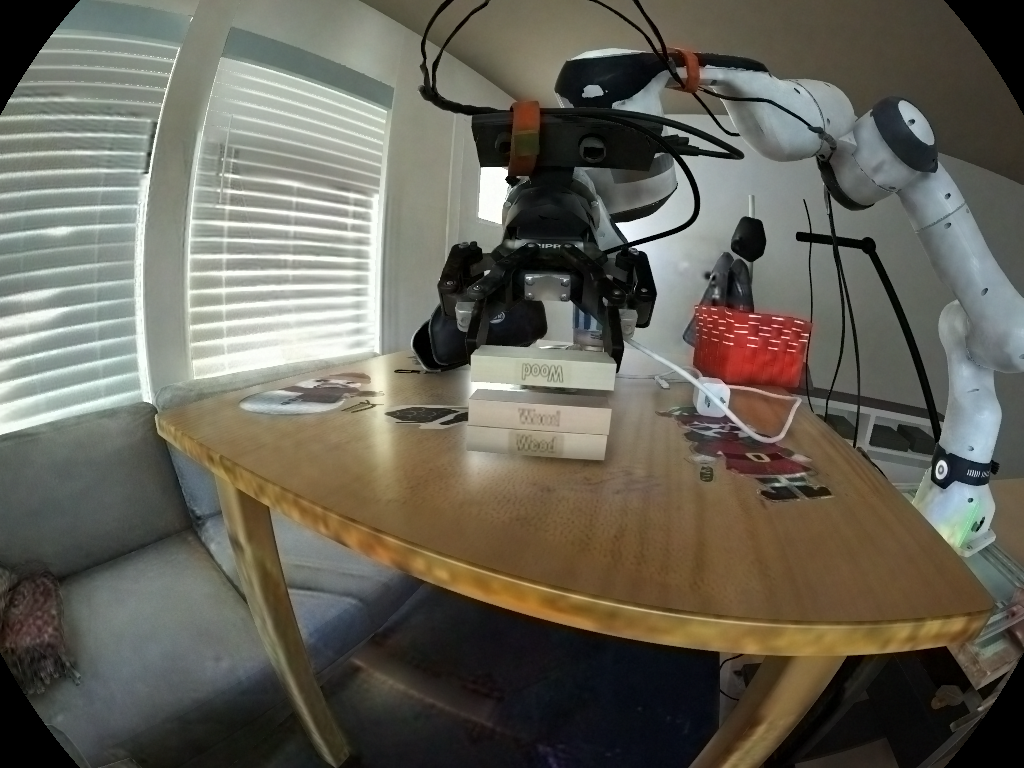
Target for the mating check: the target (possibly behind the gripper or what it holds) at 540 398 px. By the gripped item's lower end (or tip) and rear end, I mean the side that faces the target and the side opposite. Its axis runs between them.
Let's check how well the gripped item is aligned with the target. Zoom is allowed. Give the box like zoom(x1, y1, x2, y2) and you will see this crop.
zoom(450, 260, 700, 510)
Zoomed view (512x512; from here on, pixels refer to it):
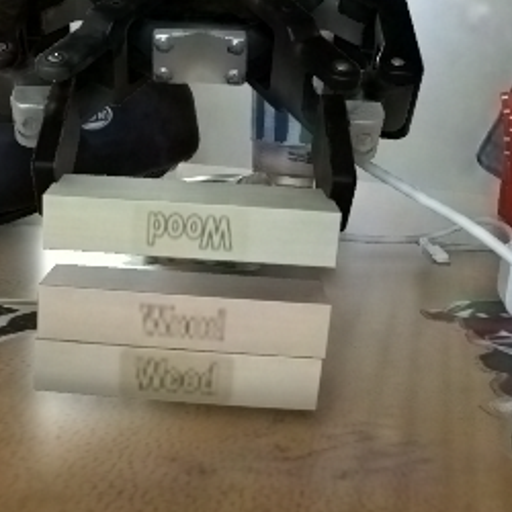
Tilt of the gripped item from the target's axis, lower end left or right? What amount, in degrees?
0 degrees
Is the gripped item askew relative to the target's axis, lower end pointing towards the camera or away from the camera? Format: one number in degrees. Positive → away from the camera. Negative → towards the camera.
+5
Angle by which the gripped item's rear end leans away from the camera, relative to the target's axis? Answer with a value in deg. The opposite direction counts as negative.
-5
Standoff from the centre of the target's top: 0.0100 m
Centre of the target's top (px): (186, 282)
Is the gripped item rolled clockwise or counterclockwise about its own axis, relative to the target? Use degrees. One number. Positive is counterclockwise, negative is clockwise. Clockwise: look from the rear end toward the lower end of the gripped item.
+1
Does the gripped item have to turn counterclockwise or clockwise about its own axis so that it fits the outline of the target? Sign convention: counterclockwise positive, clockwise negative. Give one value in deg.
-1
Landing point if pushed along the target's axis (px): (187, 280)
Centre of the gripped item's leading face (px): (190, 244)
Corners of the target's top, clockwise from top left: (55, 262), (321, 280), (333, 305), (36, 284)
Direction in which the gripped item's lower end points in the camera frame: [-0.03, 0.95, 0.31]
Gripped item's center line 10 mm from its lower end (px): (192, 207)
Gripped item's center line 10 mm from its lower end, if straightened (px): (192, 206)
